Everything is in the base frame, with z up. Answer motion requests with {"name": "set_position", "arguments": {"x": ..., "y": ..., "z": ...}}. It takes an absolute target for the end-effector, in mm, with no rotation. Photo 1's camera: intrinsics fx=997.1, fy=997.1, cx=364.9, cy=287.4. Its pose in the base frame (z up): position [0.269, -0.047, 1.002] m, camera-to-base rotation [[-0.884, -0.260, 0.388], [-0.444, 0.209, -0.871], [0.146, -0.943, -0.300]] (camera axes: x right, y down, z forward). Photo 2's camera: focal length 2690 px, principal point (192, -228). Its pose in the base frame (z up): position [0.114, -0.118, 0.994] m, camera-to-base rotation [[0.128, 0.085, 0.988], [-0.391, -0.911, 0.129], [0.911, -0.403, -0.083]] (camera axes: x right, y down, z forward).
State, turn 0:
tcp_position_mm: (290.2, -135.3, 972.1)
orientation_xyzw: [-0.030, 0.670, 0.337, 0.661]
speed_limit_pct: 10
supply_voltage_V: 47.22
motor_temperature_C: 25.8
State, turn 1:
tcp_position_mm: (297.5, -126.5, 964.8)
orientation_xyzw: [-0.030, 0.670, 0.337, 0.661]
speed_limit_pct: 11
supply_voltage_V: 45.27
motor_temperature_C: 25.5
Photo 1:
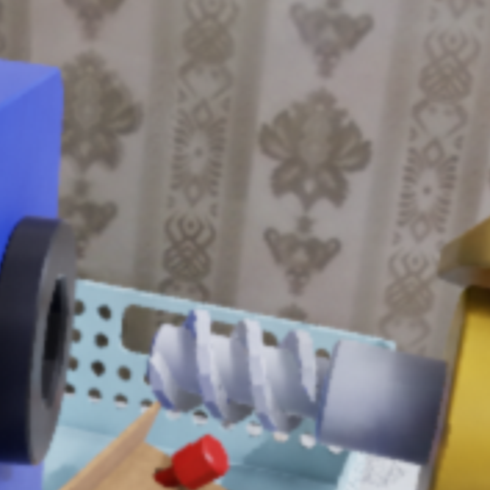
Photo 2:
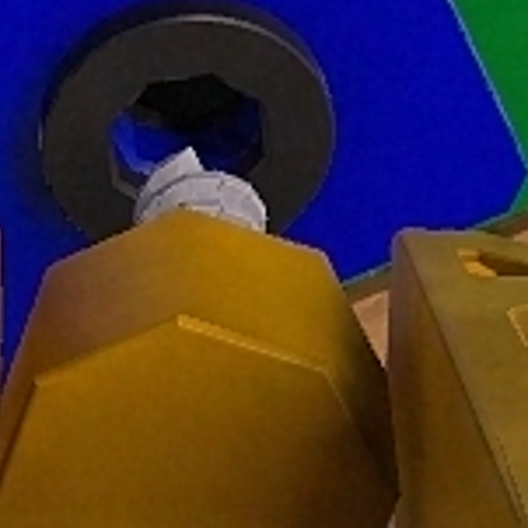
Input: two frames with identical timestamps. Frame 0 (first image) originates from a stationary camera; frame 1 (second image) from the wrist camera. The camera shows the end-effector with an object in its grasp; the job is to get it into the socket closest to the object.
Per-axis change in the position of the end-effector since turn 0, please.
(7.3, 8.8, -7.3)
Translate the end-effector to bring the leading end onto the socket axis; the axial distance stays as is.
{"name": "set_position", "arguments": {"x": 298.0, "y": -127.3, "z": 964.7}}
